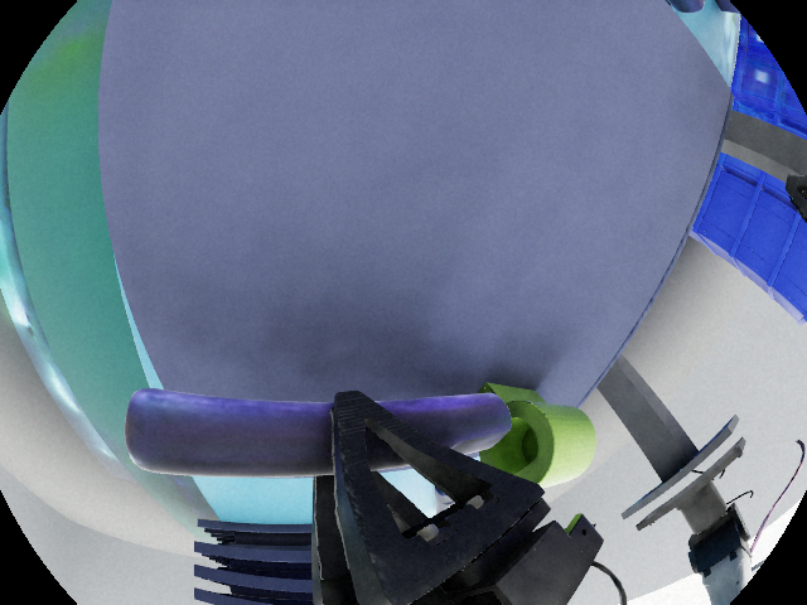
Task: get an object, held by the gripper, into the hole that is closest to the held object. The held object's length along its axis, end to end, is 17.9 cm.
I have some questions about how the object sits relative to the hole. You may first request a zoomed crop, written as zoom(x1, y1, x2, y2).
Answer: zoom(260, 235, 630, 605)
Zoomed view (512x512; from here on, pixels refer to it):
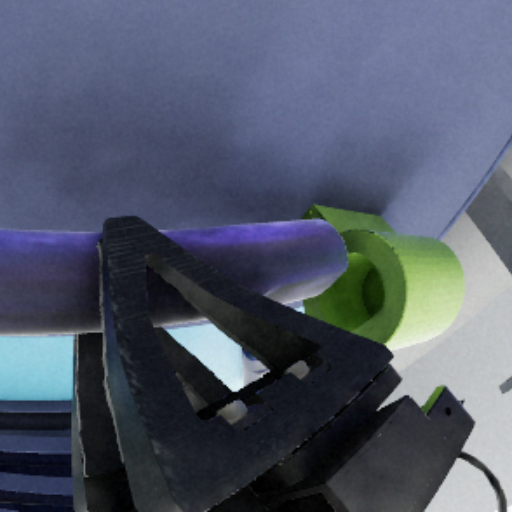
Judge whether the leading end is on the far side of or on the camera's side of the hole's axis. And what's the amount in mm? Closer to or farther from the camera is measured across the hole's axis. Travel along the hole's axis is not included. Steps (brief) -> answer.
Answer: Leading end at (318,257), hole at (349,294)
Gap along the axis ≈ 4.4 mm
Pushed straight in, it lands at (325,257)
Its miss has a component of 26.5 px away from the camera
Scale that way ≈ 1.8 px/mm
Offset = 26.5 / 1.8 = 14.7 mm
Final answer: 14.7 mm to the far side
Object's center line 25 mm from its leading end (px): (276,264)
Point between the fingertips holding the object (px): (105,259)
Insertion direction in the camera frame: [0.84, 0.29, 0.46]
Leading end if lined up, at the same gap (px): (343,294)
